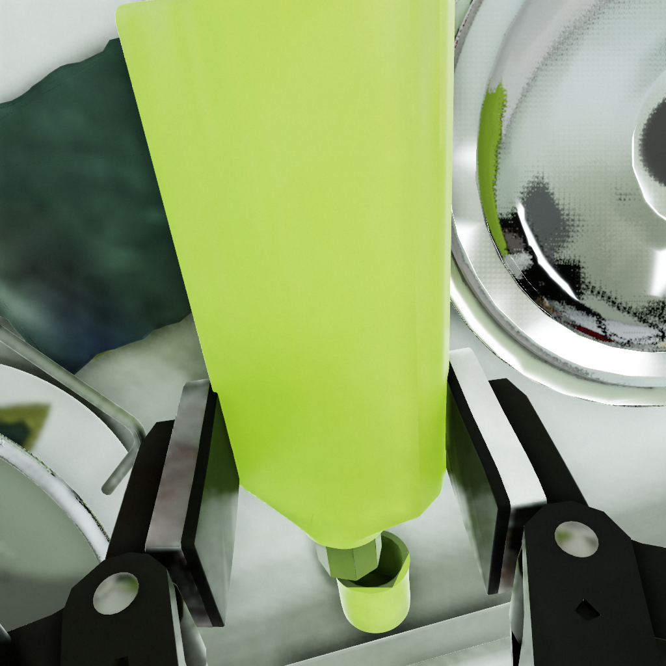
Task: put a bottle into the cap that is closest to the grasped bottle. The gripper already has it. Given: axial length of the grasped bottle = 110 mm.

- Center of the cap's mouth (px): (370, 559)
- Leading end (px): (350, 552)
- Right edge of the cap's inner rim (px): (402, 555)
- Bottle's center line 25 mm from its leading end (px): (340, 474)
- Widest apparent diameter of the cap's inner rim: 64 px
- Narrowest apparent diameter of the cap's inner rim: 53 px
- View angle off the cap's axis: 40 degrees
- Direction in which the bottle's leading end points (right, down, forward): [0.10, 0.84, 0.53]
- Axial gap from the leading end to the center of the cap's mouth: 13.4 mm
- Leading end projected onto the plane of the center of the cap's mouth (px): (355, 591)
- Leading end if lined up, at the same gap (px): (366, 521)
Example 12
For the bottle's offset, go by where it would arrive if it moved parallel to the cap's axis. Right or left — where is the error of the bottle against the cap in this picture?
Left
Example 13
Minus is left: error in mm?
-4.7 mm
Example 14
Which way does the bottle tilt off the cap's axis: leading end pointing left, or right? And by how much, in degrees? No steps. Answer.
Left, 1 degree
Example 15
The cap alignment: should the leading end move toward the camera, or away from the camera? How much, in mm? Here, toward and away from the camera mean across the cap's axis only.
Away, 8.5 mm
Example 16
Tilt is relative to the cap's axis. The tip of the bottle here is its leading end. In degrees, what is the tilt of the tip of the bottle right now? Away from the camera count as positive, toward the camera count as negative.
+4°
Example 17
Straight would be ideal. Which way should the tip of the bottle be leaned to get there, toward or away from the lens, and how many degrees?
Toward the lens, 4°
